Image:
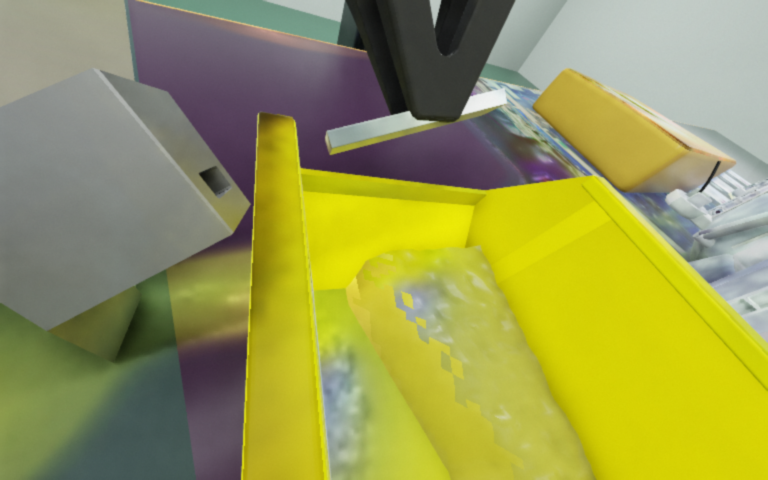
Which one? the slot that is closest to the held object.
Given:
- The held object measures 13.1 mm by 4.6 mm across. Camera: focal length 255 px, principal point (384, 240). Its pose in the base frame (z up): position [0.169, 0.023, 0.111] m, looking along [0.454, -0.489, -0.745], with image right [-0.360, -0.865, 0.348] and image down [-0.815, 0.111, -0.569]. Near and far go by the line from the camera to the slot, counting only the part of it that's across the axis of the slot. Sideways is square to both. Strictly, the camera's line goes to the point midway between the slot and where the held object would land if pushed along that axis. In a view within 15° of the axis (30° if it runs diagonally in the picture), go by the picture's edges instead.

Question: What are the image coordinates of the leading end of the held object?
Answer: (328, 144)

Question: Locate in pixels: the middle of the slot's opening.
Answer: (217, 181)

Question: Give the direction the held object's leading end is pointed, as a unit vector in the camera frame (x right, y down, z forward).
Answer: [-0.93, 0.32, -0.19]

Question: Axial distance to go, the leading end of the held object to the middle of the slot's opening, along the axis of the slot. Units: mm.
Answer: 30.5 mm

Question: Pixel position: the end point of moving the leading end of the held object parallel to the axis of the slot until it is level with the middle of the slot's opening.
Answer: (228, 194)

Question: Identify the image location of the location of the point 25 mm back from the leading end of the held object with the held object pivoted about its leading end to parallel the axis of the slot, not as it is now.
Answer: (404, 105)

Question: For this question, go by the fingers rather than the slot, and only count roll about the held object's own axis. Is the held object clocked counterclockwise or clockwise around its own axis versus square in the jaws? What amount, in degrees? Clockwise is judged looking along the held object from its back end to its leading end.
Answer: clockwise, 6°

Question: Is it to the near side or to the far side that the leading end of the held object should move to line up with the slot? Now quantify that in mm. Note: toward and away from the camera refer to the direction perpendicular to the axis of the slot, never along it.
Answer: near side, 1.1 mm

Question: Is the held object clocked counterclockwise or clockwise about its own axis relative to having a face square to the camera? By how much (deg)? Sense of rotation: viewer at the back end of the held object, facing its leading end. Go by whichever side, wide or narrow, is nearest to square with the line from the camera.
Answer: clockwise, 9°

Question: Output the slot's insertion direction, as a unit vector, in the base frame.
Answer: [-0.13, 0.85, -0.50]

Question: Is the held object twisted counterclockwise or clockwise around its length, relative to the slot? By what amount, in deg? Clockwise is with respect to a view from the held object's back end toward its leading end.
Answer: clockwise, 12°

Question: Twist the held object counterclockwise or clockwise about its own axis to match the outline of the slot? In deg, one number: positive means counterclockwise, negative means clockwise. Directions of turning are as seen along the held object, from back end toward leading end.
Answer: 12

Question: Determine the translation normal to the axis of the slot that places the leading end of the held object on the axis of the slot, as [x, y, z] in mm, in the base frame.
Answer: [1.6, 2.1, 3.2]

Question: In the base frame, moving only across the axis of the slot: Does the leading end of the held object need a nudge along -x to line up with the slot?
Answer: no

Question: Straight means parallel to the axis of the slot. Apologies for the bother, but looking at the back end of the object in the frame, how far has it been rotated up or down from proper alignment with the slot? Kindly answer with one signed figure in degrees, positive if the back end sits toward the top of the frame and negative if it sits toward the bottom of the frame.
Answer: -12°

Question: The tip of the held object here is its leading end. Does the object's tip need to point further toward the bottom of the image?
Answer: Yes

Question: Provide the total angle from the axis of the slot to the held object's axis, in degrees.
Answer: 12°
